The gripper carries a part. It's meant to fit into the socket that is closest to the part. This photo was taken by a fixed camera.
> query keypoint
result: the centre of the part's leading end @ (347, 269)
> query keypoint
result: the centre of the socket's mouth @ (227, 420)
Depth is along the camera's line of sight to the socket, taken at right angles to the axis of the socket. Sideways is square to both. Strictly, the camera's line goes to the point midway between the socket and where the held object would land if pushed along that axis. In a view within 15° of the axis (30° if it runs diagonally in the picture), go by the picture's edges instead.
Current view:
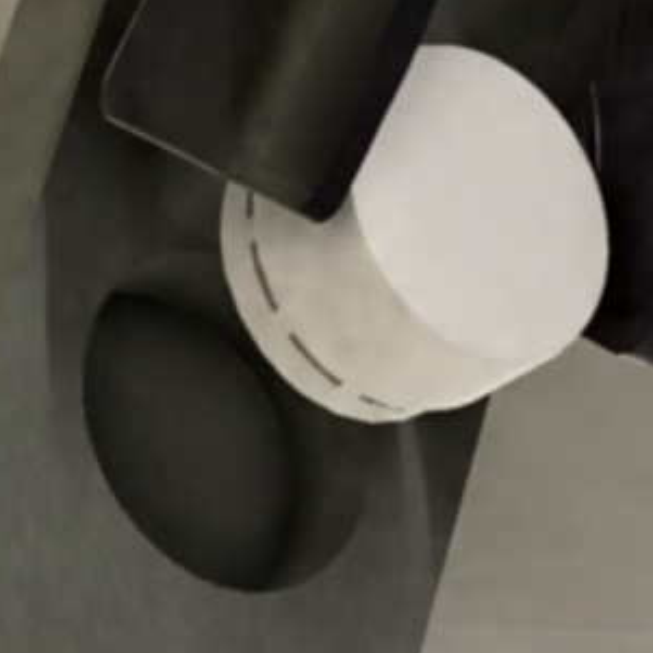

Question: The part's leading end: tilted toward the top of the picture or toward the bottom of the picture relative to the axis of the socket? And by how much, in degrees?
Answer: 0.4° up

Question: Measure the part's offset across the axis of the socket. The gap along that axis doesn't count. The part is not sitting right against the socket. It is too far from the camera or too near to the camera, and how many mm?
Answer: Too far from the camera, by 5.6 mm.
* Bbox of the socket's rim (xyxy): [81, 251, 368, 592]
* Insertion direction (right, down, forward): [-0.55, 0.32, 0.77]
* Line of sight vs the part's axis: 44.3°
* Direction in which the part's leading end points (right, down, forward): [-0.55, 0.31, 0.77]

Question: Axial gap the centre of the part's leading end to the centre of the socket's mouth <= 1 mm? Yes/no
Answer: No
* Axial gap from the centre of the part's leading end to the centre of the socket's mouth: 10.6 mm
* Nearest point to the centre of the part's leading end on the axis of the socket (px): (327, 370)
